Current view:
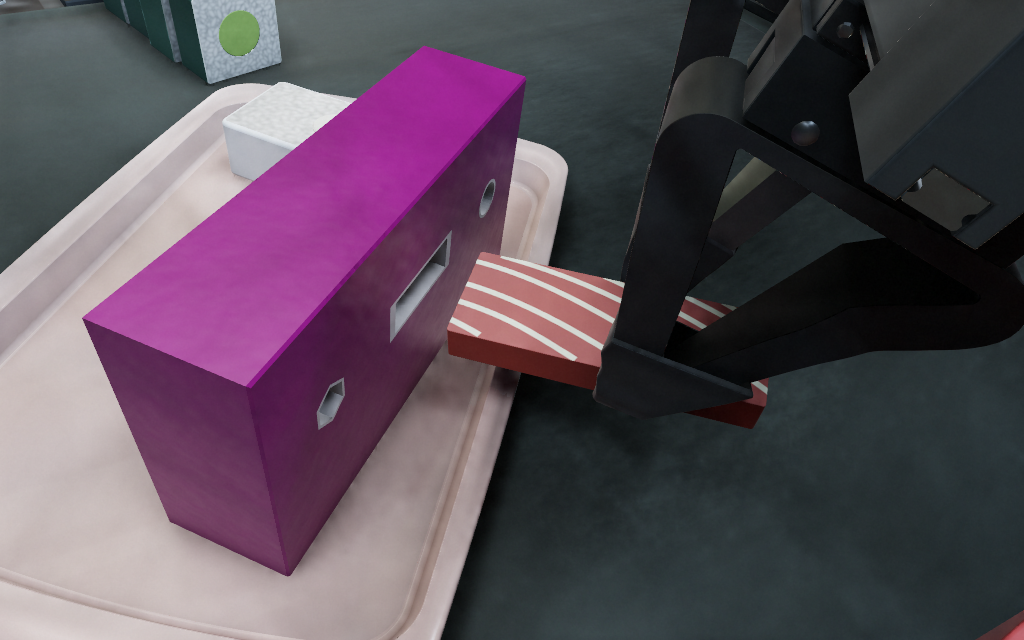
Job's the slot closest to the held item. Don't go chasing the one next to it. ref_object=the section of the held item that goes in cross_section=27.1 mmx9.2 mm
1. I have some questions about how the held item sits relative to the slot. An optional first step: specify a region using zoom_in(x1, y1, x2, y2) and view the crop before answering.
zoom_in(310, 90, 670, 450)
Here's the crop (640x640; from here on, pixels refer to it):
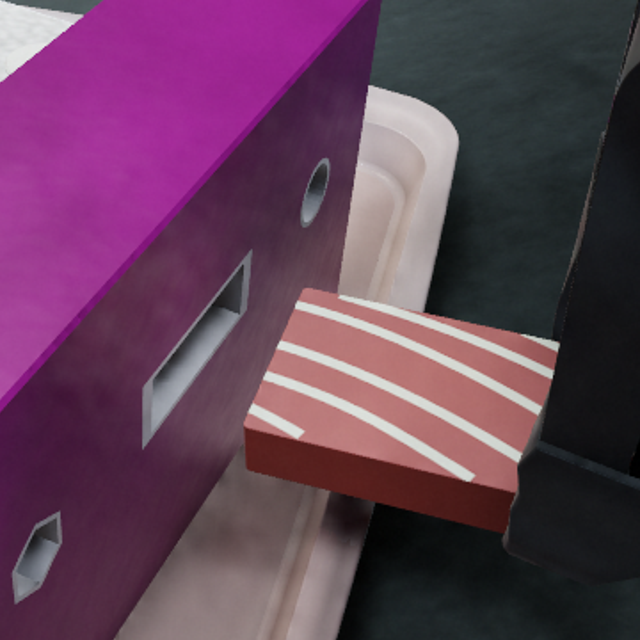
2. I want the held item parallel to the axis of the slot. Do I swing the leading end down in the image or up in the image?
up
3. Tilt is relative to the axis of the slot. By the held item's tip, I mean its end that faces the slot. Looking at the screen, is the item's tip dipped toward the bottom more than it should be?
Yes
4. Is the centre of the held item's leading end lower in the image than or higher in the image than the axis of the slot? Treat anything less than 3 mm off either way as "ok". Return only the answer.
ok
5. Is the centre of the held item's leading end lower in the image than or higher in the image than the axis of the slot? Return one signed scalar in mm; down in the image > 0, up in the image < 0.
+0.4
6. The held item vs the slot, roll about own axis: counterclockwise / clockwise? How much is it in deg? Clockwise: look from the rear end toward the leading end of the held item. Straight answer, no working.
6.0° counterclockwise
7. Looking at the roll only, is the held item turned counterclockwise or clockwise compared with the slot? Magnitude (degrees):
6.0° counterclockwise
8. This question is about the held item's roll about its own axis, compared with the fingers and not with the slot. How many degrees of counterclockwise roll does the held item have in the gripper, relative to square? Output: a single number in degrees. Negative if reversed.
+6.0
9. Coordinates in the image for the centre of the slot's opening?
(199, 344)
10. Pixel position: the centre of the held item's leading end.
(273, 375)
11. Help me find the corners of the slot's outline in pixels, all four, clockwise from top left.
(244, 262), (240, 314), (151, 433), (152, 380)
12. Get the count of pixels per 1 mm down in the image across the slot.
7.2
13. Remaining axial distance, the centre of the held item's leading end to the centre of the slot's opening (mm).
11.4 mm
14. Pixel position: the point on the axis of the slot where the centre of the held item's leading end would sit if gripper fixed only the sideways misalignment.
(274, 372)
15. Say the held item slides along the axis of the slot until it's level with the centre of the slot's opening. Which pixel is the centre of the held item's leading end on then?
(199, 347)
